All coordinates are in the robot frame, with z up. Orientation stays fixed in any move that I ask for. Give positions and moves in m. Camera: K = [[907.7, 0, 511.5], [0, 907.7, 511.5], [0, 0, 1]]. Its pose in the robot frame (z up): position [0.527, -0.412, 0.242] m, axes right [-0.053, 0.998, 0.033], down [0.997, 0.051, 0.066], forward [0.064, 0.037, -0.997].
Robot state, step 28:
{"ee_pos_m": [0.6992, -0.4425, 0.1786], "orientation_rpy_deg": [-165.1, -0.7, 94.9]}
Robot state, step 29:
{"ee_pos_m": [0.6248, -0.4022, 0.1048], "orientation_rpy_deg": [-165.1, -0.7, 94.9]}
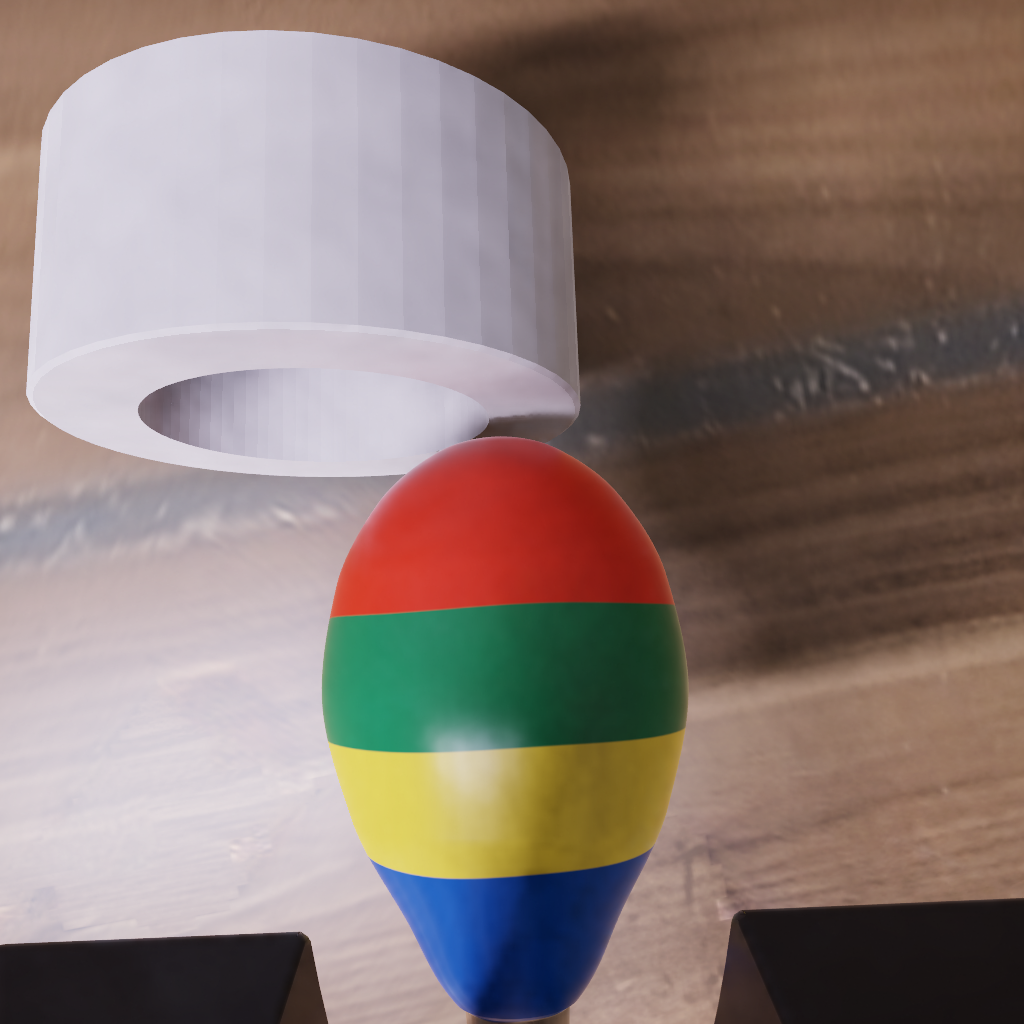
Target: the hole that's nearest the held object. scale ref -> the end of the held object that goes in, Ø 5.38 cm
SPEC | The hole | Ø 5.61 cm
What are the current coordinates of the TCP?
[0.6248, -0.4022, 0.1048]
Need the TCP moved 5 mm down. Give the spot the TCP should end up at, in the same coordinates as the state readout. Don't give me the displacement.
[0.6248, -0.4022, 0.0998]
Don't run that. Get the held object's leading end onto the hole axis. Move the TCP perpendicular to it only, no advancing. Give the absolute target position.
[0.6271, -0.4312, 0.1047]
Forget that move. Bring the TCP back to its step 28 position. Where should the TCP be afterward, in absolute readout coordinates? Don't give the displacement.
[0.6992, -0.4425, 0.1786]
